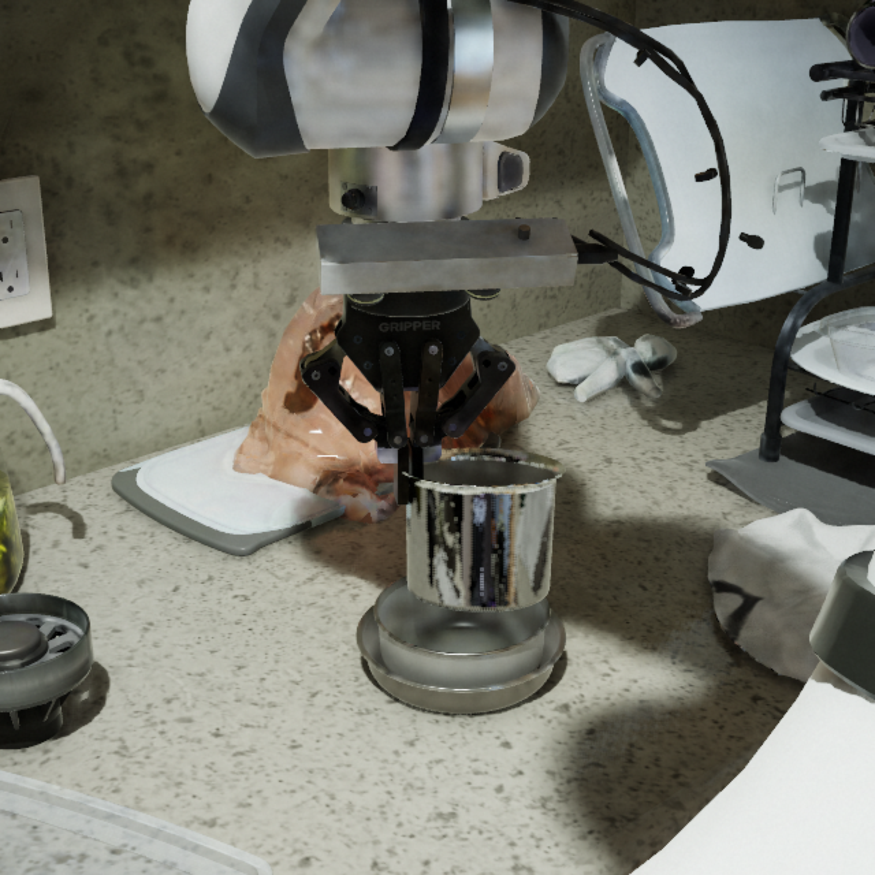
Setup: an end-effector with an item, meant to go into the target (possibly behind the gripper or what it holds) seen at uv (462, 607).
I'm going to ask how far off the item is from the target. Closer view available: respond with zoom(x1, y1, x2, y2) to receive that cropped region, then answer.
zoom(270, 410, 640, 780)
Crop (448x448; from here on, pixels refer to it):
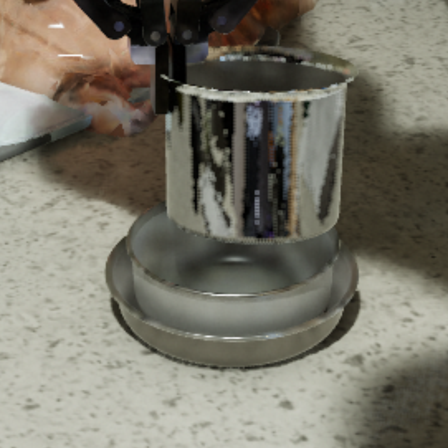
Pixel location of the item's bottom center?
(252, 217)
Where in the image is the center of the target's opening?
(232, 238)
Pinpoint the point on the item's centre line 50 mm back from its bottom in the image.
(254, 125)
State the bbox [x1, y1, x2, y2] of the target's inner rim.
[131, 190, 335, 292]
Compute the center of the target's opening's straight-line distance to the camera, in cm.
86.7 cm
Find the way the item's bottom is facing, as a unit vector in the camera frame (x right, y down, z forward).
[-0.02, 0.98, 0.21]
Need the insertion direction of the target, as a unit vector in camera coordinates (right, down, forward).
[0.00, 0.92, 0.39]
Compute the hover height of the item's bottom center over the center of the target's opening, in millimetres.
10 mm
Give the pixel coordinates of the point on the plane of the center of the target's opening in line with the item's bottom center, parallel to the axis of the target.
(252, 234)
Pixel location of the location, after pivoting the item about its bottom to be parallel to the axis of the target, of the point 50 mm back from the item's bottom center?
(253, 131)
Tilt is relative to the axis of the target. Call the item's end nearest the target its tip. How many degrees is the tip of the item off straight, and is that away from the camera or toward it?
11°, toward the camera
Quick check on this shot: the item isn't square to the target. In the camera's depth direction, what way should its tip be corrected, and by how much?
Away from the camera, 11°
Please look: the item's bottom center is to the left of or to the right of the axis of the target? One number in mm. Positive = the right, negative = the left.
10
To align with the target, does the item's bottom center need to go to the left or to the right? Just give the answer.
Left
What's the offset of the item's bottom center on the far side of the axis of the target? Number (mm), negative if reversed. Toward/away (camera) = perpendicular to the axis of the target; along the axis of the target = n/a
5
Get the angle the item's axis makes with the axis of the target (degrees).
11 degrees
